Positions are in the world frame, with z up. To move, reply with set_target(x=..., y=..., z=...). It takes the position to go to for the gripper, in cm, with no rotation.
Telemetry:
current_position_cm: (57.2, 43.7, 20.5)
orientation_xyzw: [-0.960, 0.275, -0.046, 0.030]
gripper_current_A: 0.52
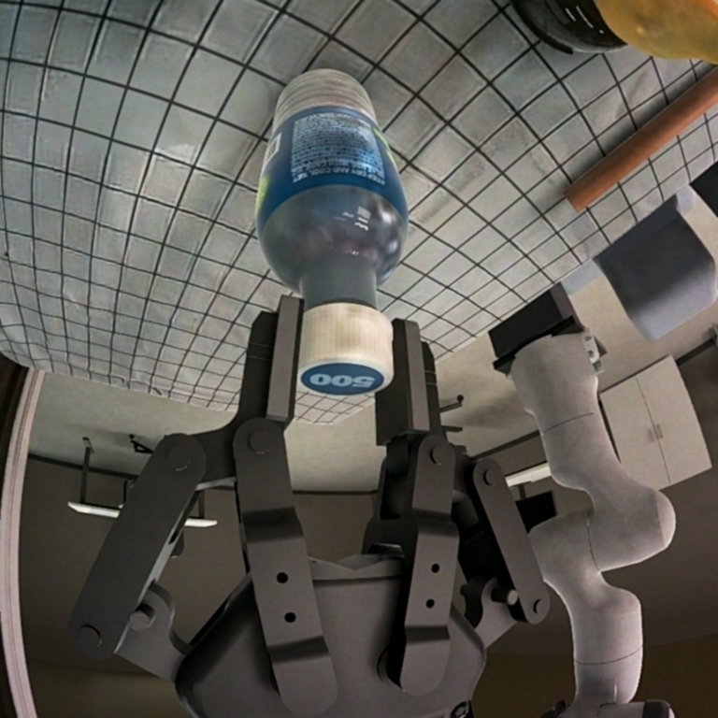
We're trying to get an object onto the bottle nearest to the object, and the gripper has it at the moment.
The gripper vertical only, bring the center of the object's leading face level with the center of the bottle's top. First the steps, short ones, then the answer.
Now at (57.2, 43.7, 20.5)
Move by (0.0, 0.0, -0.3)
x: 57.2 + 0.0 = 57.2
y: 43.7 + 0.0 = 43.7
z: 20.5 - 0.3 = 20.2
Final answer: set_target(x=57.2, y=43.7, z=20.2)

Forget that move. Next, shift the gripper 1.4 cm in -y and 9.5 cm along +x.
set_target(x=66.7, y=42.3, z=20.5)
